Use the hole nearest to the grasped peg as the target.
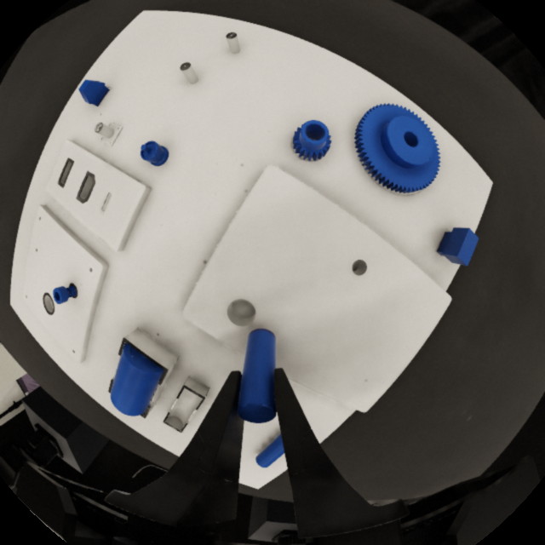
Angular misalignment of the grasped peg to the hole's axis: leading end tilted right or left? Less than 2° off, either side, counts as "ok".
left
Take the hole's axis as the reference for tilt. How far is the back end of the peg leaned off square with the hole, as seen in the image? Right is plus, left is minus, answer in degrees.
6°
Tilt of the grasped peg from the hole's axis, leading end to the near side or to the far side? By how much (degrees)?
14° to the near side
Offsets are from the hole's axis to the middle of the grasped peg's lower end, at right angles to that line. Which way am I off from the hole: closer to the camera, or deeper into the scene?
Deeper into the scene.
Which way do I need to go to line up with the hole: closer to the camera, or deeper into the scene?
Closer to the camera.
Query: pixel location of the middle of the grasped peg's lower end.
(261, 339)
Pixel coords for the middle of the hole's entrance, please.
(241, 313)
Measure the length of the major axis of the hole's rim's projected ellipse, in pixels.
29
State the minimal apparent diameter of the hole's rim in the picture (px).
26
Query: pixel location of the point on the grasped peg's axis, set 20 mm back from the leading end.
(259, 364)
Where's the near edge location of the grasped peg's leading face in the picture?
(266, 328)
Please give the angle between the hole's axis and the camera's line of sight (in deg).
21
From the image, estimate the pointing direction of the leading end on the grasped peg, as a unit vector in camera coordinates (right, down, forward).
[0.01, -0.40, 0.91]
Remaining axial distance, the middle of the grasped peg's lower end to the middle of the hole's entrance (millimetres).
6.9 mm
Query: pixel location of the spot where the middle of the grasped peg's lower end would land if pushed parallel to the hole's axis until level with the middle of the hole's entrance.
(262, 334)
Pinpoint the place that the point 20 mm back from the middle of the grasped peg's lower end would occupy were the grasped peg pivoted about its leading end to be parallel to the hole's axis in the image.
(258, 356)
